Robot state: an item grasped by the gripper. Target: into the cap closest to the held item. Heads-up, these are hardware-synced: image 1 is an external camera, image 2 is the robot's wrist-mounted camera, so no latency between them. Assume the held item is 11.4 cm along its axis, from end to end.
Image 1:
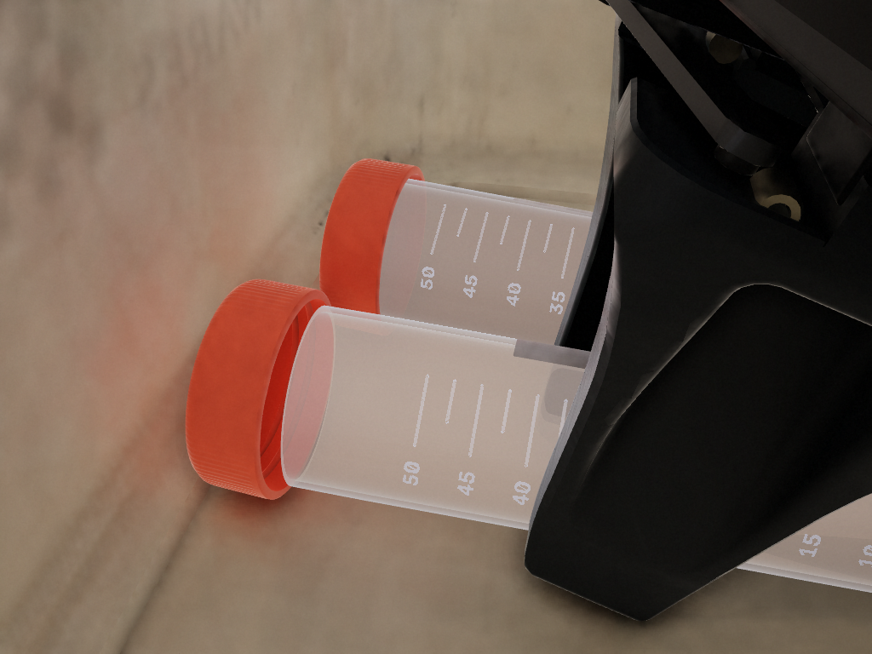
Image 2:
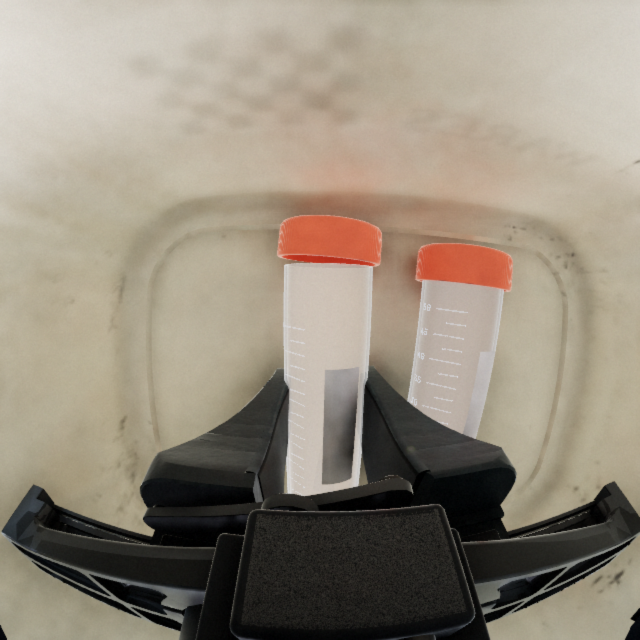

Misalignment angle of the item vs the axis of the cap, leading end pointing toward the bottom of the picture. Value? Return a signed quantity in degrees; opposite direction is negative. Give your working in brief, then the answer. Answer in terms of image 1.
Leading end at [310, 395]
30 mm back along its center line: [491, 428]
If it were straight, that would be at [489, 434]
The difference has a component of 6.8 px toward the top of the picture
At about 6.33 px/mm, that's 6.8 / 6.33 = 1.1 mm
Its back end leans asin(1.1 / 30) = 2° that way, so its leading end points toward the bottom of the picture
Answer: 2
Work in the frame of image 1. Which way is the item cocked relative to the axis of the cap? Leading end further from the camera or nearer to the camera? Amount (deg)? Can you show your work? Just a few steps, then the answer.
If it were straight, the item would be seen about 73° from end-on
It's seen about 77° from end-on
Its back end leans 77 - 73 = 4° further from the camera, so its leading end points nearer to the camera
Answer: nearer, 4°
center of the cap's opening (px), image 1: [299, 394]
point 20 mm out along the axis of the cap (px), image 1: [417, 420]
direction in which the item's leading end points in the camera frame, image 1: [-0.98, -0.17, 0.12]
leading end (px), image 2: [328, 266]
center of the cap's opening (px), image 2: [328, 260]
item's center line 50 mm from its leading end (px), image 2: [325, 406]
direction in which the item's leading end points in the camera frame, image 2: [0.02, -0.99, -0.12]
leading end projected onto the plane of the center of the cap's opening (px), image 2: [328, 260]
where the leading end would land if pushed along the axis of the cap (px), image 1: [300, 393]
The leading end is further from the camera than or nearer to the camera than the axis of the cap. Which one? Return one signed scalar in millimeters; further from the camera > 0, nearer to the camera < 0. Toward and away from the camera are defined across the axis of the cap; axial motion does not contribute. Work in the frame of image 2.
-0.2
